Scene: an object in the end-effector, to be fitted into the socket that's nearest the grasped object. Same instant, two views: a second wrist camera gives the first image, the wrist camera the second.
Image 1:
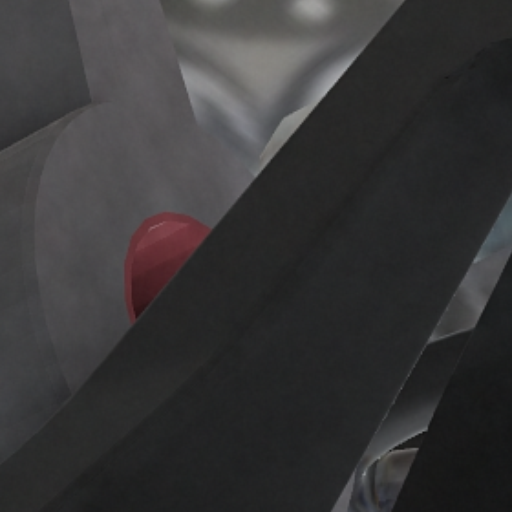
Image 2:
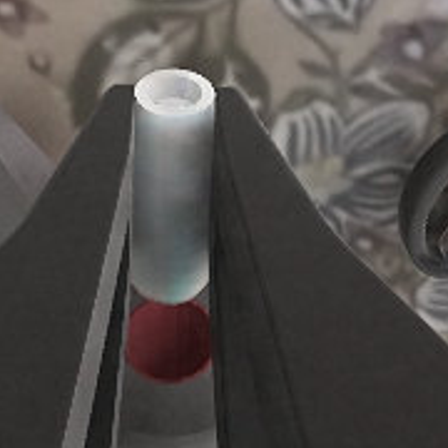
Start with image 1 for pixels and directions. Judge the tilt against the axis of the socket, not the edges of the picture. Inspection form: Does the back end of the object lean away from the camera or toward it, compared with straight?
The back end leans 3.0° away from the camera.

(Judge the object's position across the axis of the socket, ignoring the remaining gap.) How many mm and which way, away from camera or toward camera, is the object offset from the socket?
3.1 mm away from the camera.

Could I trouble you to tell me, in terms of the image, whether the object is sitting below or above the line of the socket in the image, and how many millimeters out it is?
Above, 2.4 mm
